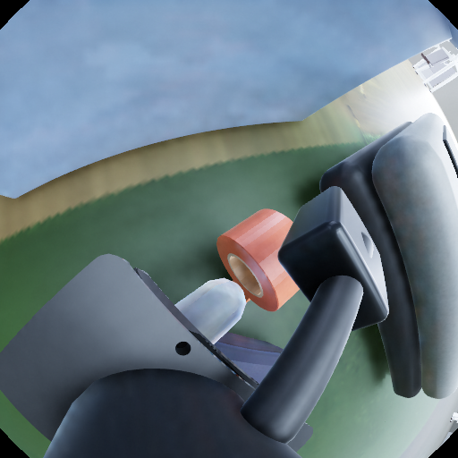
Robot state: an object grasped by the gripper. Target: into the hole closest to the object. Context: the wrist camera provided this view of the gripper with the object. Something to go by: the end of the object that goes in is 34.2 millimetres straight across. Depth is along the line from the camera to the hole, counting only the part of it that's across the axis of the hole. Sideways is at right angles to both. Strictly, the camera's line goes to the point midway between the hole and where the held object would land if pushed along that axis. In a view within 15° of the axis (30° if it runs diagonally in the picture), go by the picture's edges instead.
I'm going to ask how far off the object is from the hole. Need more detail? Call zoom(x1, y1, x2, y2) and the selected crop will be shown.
zoom(180, 230, 290, 340)
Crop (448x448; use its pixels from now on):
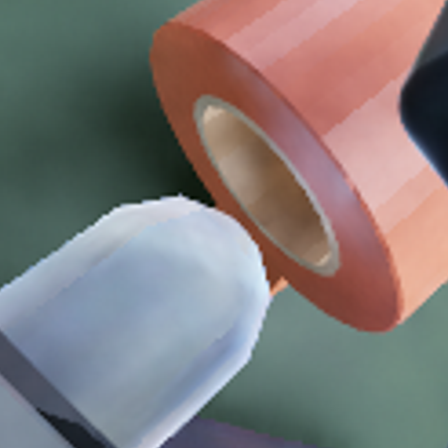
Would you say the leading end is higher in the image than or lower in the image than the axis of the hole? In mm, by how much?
Lower, 4.1 mm
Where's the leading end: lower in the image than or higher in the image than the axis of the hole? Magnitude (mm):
Lower, 4.1 mm
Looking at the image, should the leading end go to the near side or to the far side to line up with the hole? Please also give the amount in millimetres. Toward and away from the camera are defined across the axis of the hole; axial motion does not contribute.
Far side, 2.7 mm
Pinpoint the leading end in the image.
[239, 235]
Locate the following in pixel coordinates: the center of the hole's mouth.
[263, 188]
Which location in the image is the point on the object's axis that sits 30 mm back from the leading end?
[105, 346]
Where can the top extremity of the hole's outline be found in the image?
[204, 111]
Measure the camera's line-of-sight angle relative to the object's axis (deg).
77°
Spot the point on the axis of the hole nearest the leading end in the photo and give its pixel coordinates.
[222, 219]
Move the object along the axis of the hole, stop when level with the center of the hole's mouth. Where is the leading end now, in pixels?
[281, 203]
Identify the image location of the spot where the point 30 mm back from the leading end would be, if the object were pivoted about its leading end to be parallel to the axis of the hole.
[99, 338]
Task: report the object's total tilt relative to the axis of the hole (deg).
3°
